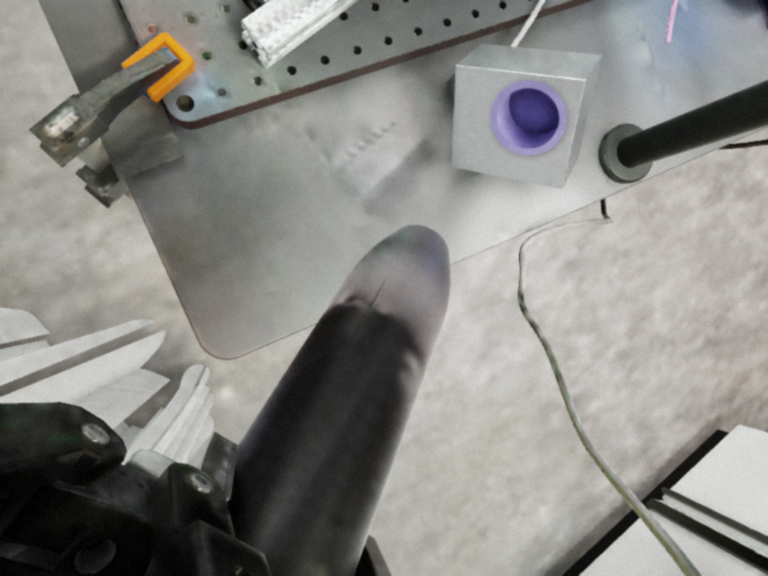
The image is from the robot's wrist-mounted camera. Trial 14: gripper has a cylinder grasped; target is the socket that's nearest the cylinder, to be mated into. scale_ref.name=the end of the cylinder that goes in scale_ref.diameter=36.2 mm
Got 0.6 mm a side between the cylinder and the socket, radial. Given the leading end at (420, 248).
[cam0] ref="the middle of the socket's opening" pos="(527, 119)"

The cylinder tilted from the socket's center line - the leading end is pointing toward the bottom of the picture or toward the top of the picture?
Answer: down

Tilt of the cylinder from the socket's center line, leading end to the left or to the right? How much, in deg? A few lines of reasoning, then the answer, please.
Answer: Leading end at (420, 248)
50 mm back along its center line: (380, 328)
If it were straight, that would be at (359, 326)
The difference has a component of 21.9 px to the right
At about 2.69 px/mm, that's 21.9 / 2.69 = 8.1 mm
Its tail end leans asin(8.1 / 50) = 9° that way, so its leading end points to the left
=> 9 degrees left

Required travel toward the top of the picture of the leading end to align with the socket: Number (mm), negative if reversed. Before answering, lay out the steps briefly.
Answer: Leading end at (420, 248), socket at (527, 119)
Gap along the axis ≈ 146.2 mm
Pushed straight in, it lands at (523, 117)
Its miss has a component of 1.5 px toward the top of the picture
Scale that way ≈ 1.62 px/mm
Offset = 1.5 / 1.62 = 0.9 mm
=> -0.9

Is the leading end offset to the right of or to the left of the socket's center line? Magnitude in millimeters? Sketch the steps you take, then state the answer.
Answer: Leading end at (420, 248), socket at (527, 119)
Gap along the axis ≈ 146.2 mm
Pushed straight in, it lands at (523, 117)
Its miss has a component of 4.6 px to the left
Scale that way ≈ 1.64 px/mm
Offset = 4.6 / 1.64 = 2.8 mm
=> 2.8 mm left
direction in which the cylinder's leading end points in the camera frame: [0.33, -0.61, 0.72]
